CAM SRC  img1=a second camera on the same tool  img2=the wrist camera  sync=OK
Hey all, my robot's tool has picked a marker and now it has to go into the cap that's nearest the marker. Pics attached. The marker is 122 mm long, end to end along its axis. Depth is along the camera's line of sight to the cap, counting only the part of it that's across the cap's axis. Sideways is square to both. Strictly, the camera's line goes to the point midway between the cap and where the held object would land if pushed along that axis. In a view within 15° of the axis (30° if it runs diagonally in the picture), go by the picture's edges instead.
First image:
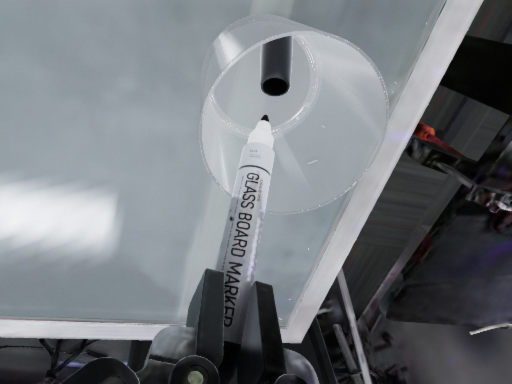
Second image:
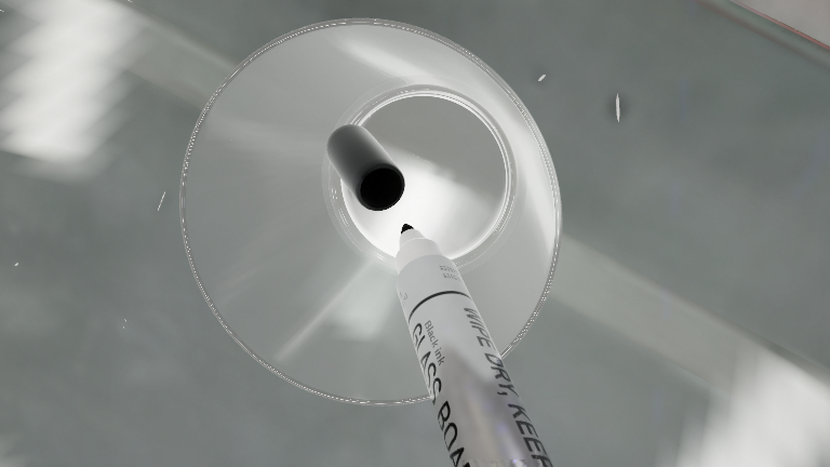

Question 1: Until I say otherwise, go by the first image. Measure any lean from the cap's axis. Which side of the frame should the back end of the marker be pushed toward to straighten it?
Right
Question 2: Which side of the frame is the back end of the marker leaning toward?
Left
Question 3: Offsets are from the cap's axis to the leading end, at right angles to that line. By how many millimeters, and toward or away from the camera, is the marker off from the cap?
2.5 mm away from the camera.
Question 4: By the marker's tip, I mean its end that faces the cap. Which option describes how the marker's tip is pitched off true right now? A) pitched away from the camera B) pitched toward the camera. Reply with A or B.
A
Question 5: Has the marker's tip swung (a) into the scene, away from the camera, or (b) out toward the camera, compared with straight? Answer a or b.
a
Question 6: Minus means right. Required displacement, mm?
-4.1 mm
